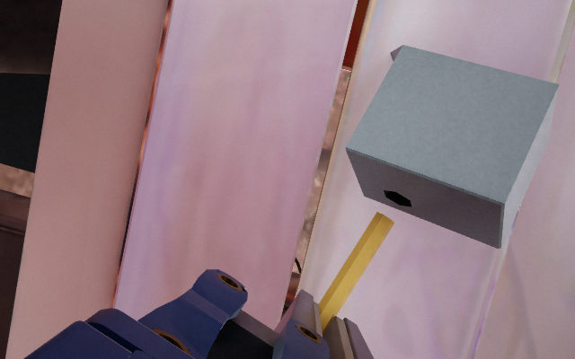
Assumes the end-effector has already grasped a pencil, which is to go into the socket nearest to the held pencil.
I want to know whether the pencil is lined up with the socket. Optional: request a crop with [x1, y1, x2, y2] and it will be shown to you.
[310, 180, 440, 310]
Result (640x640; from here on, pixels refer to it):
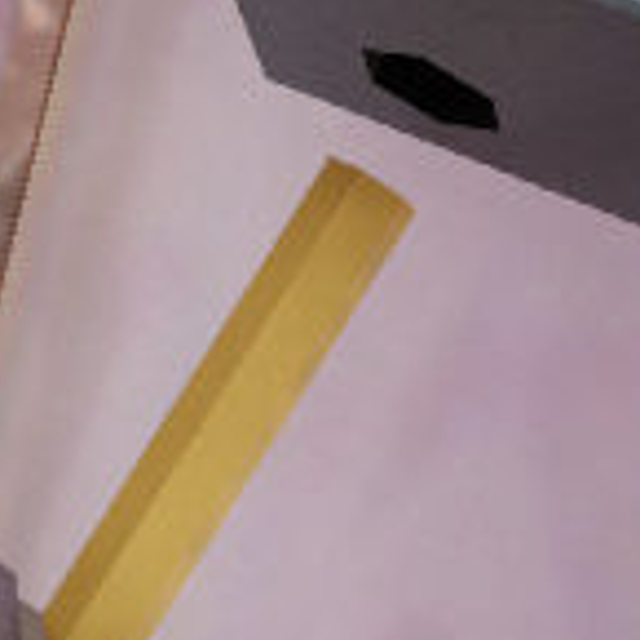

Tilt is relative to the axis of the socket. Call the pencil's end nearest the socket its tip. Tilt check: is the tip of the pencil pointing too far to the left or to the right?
right

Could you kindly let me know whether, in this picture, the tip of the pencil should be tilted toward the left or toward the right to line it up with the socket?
The tip should be tilted toward the left.

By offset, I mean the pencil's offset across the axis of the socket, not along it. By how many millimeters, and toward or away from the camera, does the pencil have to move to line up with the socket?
2.7 mm toward the camera.

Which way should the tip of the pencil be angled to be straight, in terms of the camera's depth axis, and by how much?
Away from the camera, 11°

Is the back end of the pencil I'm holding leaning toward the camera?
No.
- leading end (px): (373, 183)
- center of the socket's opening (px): (430, 90)
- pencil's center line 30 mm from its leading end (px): (112, 599)
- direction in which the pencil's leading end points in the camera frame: [0.54, -0.84, 0.08]

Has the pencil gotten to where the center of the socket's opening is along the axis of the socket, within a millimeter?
no
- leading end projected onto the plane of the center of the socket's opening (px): (416, 99)
